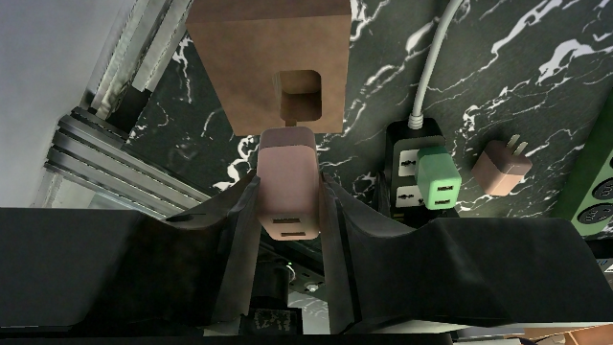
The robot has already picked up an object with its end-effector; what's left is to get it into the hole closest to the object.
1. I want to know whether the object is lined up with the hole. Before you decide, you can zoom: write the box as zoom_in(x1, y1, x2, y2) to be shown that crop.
zoom_in(170, 20, 410, 260)
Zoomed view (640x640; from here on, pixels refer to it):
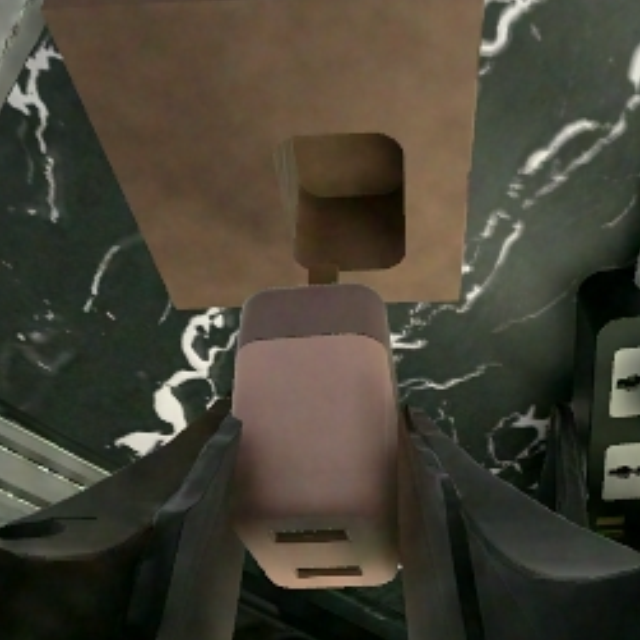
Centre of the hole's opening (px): (344,209)
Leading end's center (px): (328,284)
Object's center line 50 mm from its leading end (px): (321,497)
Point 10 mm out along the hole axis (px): (343,242)
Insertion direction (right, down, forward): [0.01, -0.86, 0.50]
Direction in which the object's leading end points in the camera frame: [0.00, -0.86, 0.52]
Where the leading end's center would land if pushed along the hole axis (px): (332,208)

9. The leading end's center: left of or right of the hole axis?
Left

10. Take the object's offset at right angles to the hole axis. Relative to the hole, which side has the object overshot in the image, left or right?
Left

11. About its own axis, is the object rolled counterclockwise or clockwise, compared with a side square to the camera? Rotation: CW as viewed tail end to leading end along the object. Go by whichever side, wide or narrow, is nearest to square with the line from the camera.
Counterclockwise

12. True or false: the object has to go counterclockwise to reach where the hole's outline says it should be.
False.

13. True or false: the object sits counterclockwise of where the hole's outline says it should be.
True.

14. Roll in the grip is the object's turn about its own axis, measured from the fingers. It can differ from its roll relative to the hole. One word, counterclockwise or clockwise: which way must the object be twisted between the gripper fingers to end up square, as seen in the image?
clockwise

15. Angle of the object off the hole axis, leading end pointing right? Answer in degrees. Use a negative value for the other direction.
0
